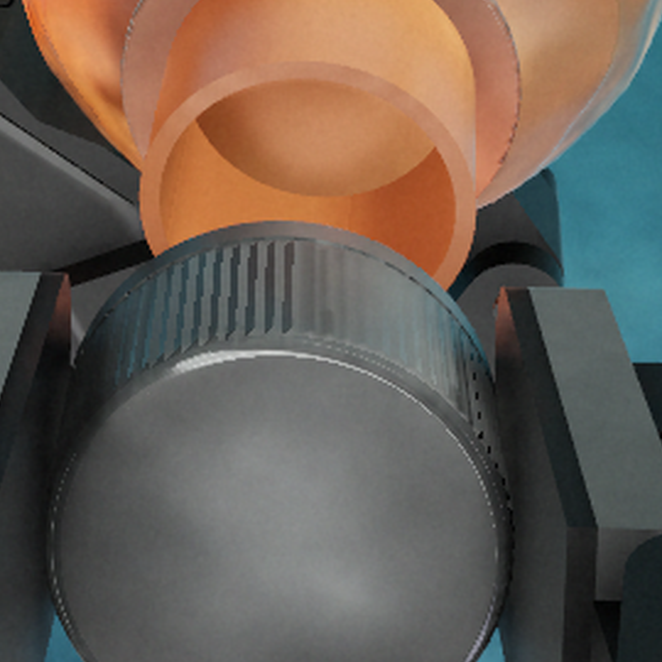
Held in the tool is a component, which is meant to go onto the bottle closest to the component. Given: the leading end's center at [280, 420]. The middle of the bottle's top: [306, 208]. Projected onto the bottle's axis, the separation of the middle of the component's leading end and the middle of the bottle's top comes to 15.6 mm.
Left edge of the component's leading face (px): [66, 400]
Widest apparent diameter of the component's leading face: 432 px
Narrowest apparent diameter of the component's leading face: 393 px
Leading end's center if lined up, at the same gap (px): [293, 338]
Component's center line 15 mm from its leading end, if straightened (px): [264, 575]
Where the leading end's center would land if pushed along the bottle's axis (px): [295, 285]
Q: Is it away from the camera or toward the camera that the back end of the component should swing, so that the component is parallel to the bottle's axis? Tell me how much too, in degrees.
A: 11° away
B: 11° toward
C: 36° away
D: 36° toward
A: A
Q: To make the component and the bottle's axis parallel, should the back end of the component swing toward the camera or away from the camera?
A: Away
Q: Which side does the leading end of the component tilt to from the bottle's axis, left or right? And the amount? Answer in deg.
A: Left, 2°
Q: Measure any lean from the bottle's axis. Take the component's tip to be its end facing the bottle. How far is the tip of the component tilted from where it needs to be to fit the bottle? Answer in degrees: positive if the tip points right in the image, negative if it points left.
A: -2°
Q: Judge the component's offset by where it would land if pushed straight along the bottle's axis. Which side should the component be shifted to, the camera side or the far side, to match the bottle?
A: The camera side, 7.0 mm.
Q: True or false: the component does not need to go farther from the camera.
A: True
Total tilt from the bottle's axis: 11°
